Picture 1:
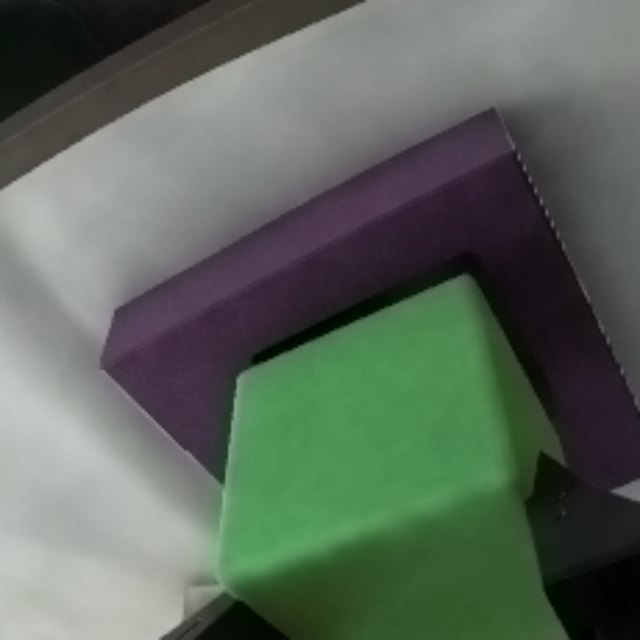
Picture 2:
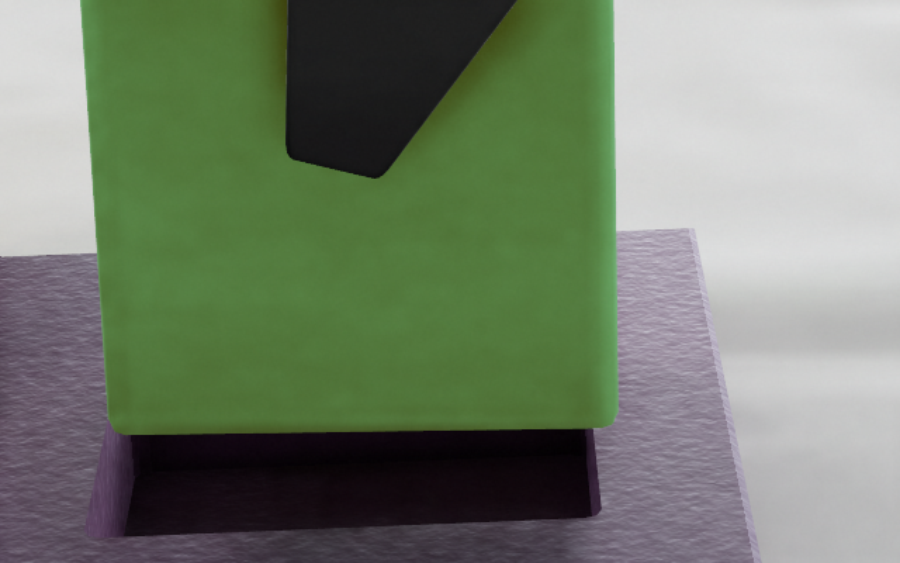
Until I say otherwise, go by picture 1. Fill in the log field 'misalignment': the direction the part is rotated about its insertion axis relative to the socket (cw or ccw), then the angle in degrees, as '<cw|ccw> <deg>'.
cw 2
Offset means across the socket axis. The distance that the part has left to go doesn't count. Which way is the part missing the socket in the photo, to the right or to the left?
It's missing it to the left.
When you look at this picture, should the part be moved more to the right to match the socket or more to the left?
right
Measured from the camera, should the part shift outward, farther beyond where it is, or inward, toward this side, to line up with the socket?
Outward
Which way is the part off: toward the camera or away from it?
Toward the camera, 2.9 mm.
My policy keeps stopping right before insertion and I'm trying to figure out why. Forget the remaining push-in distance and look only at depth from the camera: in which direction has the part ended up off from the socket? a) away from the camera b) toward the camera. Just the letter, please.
b
